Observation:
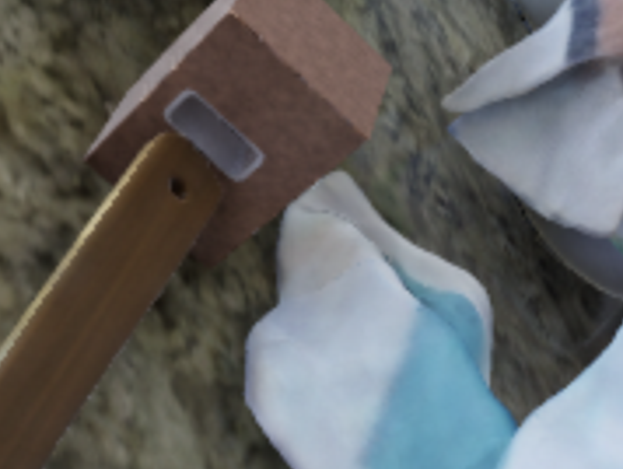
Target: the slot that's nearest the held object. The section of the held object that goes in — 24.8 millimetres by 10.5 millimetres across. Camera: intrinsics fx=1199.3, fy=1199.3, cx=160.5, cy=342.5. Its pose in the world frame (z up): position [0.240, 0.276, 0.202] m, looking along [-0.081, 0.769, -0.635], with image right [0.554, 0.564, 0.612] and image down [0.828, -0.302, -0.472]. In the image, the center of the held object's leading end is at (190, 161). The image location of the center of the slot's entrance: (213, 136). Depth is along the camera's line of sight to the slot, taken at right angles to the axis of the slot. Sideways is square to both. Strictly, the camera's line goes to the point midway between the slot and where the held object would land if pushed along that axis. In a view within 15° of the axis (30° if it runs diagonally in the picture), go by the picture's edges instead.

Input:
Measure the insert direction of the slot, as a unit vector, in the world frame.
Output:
[-0.41, 0.91, 0.00]

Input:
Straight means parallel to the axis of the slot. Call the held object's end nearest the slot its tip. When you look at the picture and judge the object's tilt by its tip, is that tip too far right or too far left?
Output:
The tip is too far right.

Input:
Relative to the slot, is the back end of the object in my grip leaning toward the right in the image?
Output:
No

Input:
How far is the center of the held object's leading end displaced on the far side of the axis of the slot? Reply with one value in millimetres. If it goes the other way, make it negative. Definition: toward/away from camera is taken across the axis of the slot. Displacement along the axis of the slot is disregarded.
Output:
9.3

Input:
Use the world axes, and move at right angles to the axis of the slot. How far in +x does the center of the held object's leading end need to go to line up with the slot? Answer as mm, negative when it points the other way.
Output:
-0.4

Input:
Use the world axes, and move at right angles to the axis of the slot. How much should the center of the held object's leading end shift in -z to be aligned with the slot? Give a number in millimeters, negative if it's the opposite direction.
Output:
-9.6

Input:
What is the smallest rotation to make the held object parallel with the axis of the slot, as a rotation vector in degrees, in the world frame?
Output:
[-2, -1, 3]

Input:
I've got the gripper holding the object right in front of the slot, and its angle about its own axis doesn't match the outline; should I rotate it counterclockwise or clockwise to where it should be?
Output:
Rotate it 8° counterclockwise.

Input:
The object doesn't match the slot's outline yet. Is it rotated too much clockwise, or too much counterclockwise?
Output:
It's rotated too much clockwise.

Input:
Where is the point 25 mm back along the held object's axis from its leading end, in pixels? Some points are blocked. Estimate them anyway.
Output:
(158, 208)

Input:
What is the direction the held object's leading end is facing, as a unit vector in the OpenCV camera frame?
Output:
[0.35, -0.60, 0.72]

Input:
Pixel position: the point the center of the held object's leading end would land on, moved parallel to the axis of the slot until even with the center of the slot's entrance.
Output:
(192, 157)

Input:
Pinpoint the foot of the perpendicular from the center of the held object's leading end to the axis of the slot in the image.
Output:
(211, 139)
